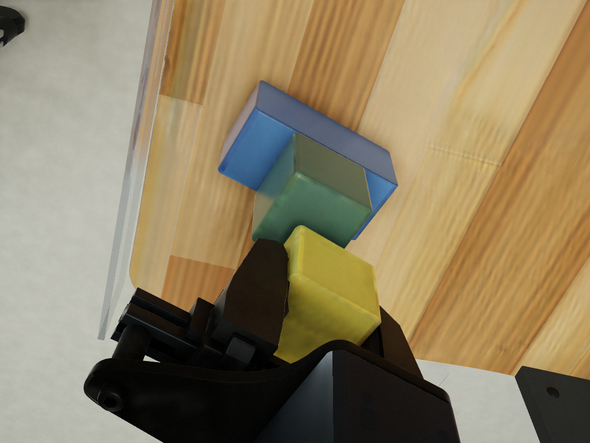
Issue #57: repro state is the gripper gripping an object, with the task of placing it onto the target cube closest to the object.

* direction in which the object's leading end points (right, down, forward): [0.04, -0.48, 0.88]

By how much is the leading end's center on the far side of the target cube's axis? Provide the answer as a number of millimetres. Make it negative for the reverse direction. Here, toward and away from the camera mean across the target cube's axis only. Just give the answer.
13.6

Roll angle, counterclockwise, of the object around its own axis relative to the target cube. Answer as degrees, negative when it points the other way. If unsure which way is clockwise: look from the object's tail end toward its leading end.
-2

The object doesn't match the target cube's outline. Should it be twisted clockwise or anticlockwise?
anticlockwise
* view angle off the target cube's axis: 34 degrees

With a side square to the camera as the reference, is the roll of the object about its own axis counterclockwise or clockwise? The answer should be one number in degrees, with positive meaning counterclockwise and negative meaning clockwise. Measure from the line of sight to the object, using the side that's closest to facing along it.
-32
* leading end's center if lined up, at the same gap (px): (311, 243)
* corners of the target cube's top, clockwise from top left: (296, 171), (374, 211), (324, 277), (249, 241)

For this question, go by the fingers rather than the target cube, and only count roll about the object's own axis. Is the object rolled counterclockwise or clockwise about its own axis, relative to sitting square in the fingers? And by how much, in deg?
clockwise, 1 degree

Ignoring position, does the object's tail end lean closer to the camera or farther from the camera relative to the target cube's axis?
closer

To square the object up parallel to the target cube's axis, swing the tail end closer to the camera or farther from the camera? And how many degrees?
farther, 5 degrees
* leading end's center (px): (312, 277)

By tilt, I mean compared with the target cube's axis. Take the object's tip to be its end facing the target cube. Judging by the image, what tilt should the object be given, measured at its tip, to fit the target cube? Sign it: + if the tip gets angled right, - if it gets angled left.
-2°

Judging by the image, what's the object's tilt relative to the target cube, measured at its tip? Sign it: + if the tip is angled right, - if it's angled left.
2°
